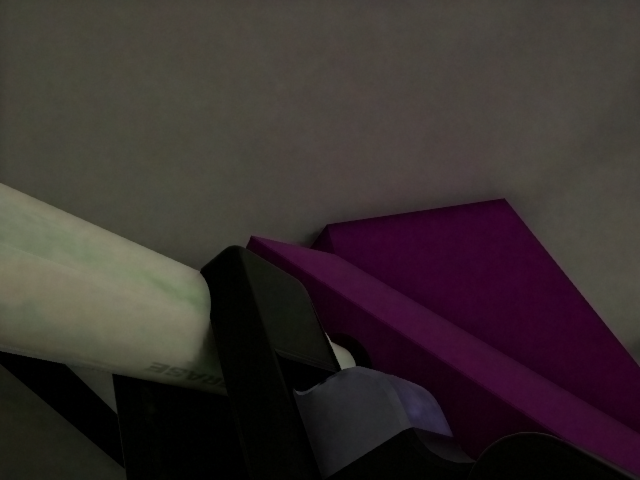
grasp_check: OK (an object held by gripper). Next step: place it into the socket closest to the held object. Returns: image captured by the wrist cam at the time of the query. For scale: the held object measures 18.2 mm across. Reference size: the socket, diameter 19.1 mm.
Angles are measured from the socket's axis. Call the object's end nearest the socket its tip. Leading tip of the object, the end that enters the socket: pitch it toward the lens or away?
Toward the lens
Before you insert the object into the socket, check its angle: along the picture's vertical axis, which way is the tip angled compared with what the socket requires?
Down
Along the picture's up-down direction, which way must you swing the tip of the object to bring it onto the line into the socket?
Upward
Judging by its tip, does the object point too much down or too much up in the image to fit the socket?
down
